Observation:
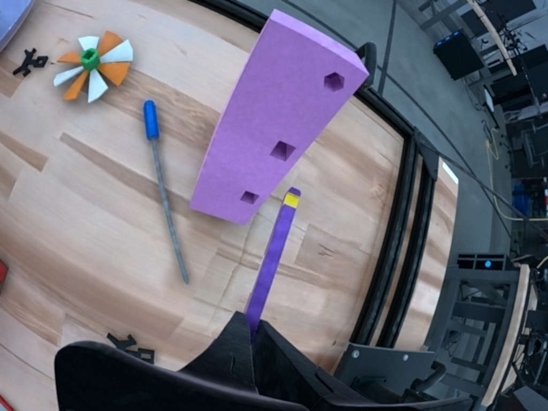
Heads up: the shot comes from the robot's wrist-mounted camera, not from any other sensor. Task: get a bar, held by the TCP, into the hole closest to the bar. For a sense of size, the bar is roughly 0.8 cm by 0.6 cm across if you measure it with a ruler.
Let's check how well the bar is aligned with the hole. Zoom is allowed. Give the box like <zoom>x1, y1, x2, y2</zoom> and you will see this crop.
<zoom>230, 110, 400, 280</zoom>
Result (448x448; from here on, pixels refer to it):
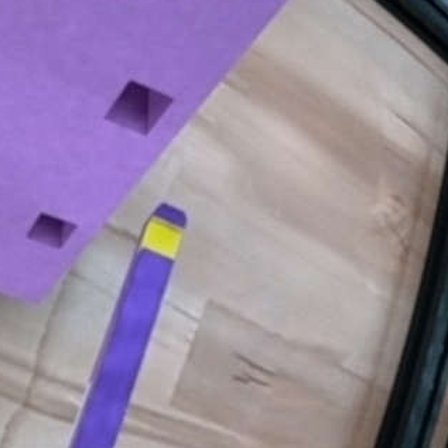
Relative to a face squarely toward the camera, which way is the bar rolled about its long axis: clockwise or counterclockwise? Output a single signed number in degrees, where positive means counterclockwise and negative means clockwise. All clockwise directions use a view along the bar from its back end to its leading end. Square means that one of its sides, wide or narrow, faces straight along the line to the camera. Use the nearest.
-10
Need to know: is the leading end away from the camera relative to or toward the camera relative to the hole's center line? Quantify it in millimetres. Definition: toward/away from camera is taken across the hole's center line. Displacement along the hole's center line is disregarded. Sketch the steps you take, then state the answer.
Leading end at (168,213), hole at (138,108)
Gap along the axis ≈ 26.7 mm
Pushed straight in, it lands at (169,113)
Its miss has a component of 3.8 px away from the camera
Scale that way ≈ 3.6 px/mm
Offset = 3.8 / 3.6 = 1.1 mm
Final answer: 1.1 mm away
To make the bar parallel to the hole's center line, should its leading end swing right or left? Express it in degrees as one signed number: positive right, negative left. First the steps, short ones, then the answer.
Leading end at (168,213)
30 mm back along its center line: (116,367)
If it were straight, that would be at (164,365)
The difference has a component of 48.5 px left
At about 6.37 px/mm, that's 48.5 / 6.37 = 7.6 mm
Its back end leans asin(7.6 / 30) = 15° that way, so its leading end points right
Final answer: -15
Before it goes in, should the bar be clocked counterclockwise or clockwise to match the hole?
clockwise
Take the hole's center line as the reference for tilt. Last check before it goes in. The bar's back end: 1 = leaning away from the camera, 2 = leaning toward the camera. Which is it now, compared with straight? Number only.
1
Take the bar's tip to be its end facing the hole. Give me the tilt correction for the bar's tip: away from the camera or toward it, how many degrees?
Away from the camera, 9°
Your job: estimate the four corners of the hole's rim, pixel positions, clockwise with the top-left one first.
(130,78), (175,98), (146,136), (102,118)
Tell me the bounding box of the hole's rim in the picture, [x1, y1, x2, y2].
[102, 78, 175, 136]
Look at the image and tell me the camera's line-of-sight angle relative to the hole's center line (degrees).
42
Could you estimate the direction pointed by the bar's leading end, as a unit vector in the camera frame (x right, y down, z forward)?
[0.31, -0.85, 0.43]
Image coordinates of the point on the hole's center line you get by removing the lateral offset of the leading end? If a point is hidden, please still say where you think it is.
(132,208)
